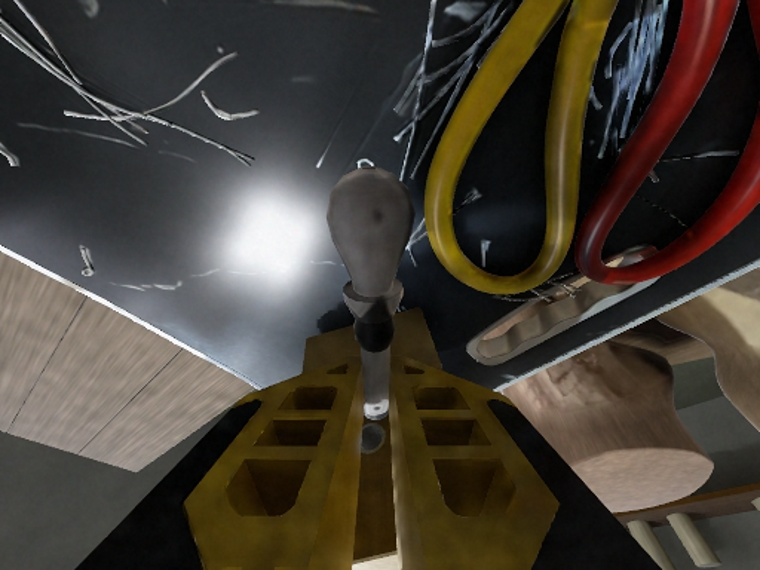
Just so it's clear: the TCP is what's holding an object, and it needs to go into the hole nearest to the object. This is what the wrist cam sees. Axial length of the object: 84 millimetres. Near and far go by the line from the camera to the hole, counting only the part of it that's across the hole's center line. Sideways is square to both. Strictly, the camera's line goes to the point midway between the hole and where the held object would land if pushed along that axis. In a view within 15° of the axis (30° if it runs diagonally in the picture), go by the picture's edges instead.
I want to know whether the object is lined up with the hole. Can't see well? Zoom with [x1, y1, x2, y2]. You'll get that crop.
[270, 330, 420, 480]
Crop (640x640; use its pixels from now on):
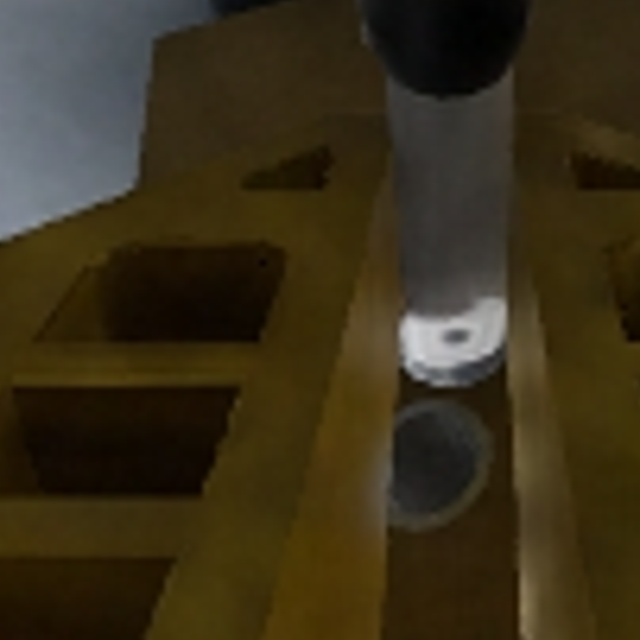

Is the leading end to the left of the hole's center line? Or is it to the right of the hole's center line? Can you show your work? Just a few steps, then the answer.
Leading end at [456, 364], hole at [426, 462]
Gap along the axis ≈ 11.6 mm
Pushed straight in, it lands at [490, 432]
Its miss has a component of 71.2 px right
Scale that way ≈ 11.78 px/mm
Offset = 71.2 / 11.78 = 6.0 mm
So: right

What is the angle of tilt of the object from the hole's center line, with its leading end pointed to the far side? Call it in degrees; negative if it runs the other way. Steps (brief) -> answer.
Leading end at [456, 364]
30 mm back along its center line: [452, 131]
If it were straight, that would be at [342, 137]
The difference has a component of 41.4 px to the near side
At about 10.97 px/mm, that's 41.4 / 10.97 = 3.8 mm
Its back end leans asin(3.8 / 30) = 7° that way, so its leading end points to the far side
So: +7

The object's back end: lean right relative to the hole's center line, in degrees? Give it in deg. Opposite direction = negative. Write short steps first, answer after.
Leading end at [456, 364]
30 mm back along its center line: [452, 131]
If it were straight, that would be at [342, 137]
The difference has a component of 96.7 px right
At about 14.76 px/mm, that's 96.7 / 14.76 = 6.6 mm
Its back end leans asin(6.6 / 30) = 13° that way, so its leading end points left
So: +13

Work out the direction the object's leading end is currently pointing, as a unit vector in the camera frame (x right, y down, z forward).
[0.00, 0.80, 0.60]

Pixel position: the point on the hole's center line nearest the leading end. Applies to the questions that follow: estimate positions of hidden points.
[387, 395]
